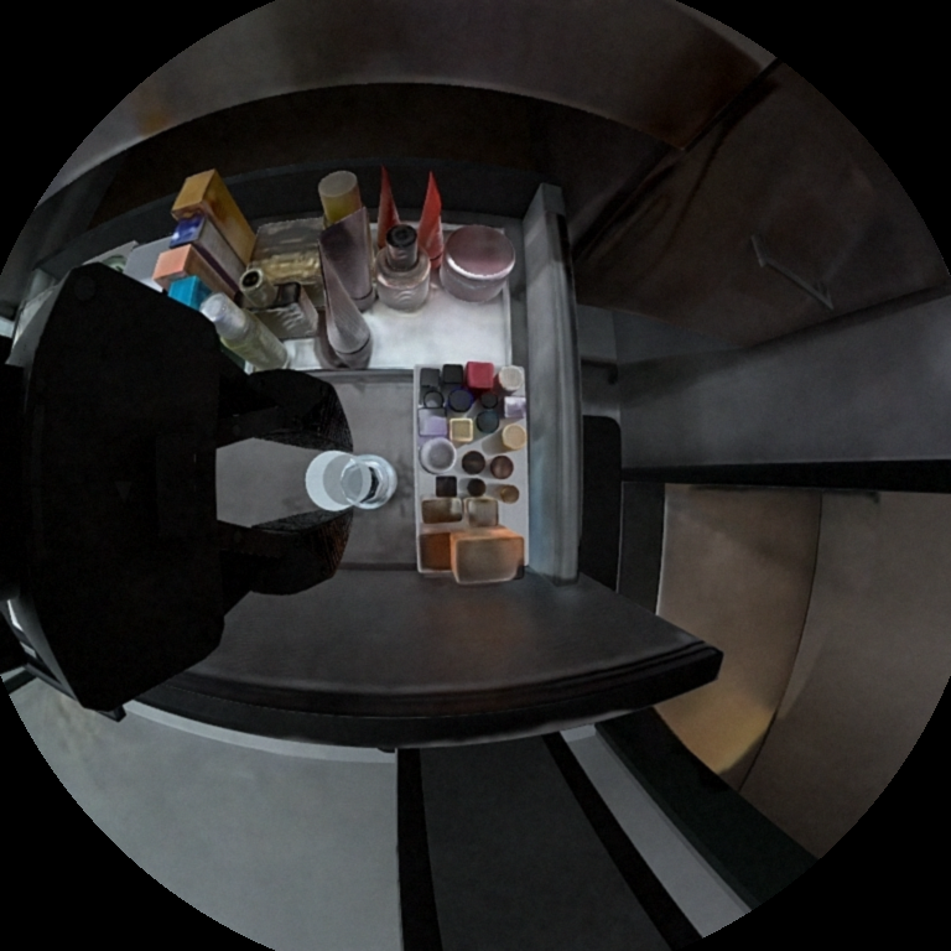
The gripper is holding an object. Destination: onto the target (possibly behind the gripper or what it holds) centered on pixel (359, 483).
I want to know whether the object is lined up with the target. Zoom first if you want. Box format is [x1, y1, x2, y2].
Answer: [270, 430, 400, 560]
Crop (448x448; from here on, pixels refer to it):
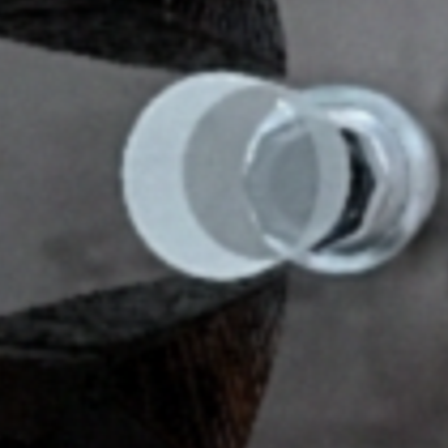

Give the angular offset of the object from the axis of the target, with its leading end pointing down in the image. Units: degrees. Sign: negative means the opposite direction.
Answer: 0.2

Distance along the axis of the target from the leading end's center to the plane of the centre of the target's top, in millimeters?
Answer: Hard to tell when looking along the axis: probably 0 to 24 mm. A look from the side would settle it.

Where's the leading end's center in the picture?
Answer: (265, 172)

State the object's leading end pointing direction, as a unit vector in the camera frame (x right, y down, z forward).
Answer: [-0.16, 0.00, 0.99]

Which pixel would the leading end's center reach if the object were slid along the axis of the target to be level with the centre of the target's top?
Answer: (276, 171)

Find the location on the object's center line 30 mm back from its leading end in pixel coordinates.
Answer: (226, 175)

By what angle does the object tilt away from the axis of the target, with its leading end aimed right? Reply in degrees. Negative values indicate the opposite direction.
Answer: 0.6

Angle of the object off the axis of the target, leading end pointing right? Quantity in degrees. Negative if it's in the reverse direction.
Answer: 0.6

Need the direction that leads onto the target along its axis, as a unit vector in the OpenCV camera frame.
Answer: [-0.17, -0.01, 0.99]

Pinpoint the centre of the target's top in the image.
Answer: (308, 183)

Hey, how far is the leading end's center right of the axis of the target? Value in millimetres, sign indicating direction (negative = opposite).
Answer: -6.0

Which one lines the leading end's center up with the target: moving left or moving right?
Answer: Right

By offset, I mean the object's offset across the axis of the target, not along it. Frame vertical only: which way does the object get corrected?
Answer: Toward the bottom

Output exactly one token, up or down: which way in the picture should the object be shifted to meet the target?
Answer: down
